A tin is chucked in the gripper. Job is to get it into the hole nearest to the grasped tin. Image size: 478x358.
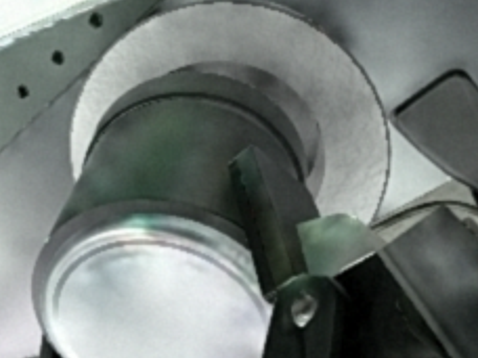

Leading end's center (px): x=192, y=176
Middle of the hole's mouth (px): x=215, y=164
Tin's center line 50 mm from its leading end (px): x=173, y=266
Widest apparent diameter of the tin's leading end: 219 px
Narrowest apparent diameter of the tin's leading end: 191 px
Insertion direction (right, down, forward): [0.27, -0.32, 0.91]
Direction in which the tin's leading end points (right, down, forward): [0.22, -0.43, 0.87]
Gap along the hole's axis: 18.6 mm
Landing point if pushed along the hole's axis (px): x=199, y=158

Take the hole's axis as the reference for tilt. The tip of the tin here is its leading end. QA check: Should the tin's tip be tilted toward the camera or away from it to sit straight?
The tip should be tilted 6° away from the camera.

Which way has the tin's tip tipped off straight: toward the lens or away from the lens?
Toward the lens, by 6°.

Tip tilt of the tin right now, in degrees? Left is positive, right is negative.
+4°

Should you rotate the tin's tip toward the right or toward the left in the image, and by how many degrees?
Toward the right, 4°
